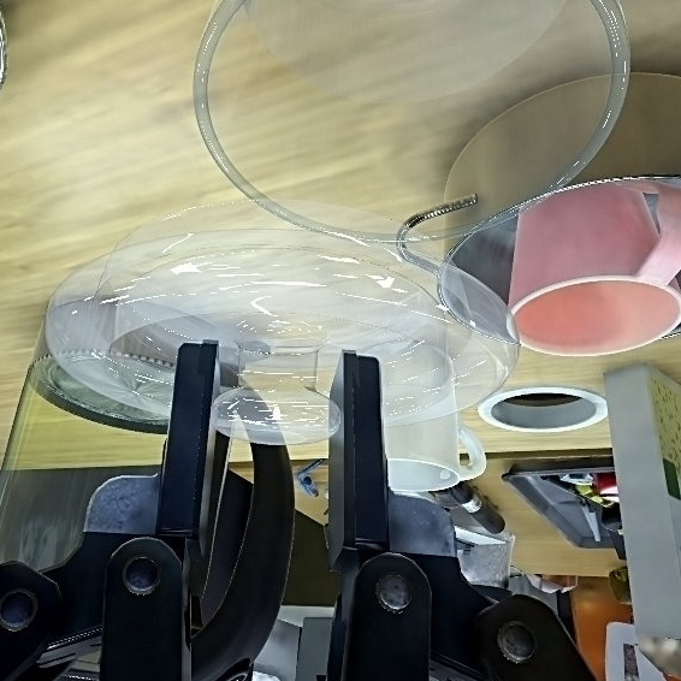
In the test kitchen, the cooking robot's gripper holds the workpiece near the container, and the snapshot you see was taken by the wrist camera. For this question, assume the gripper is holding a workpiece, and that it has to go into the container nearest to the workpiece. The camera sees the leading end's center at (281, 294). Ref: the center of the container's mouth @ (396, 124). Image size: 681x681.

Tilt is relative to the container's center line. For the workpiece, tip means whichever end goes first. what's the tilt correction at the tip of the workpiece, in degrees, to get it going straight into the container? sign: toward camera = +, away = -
-6°
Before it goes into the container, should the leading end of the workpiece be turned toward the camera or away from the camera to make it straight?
away
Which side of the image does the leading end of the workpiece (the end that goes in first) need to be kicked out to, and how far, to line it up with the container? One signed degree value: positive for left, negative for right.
-3°
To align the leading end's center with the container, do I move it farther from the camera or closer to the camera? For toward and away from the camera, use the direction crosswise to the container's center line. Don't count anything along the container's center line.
closer
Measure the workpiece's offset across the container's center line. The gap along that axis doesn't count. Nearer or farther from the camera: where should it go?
nearer
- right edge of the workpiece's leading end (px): (458, 298)
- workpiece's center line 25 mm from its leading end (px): (275, 412)
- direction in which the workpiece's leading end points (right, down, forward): [0.06, -0.93, 0.35]
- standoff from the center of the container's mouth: 36.2 mm
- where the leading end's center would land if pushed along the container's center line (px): (297, 159)
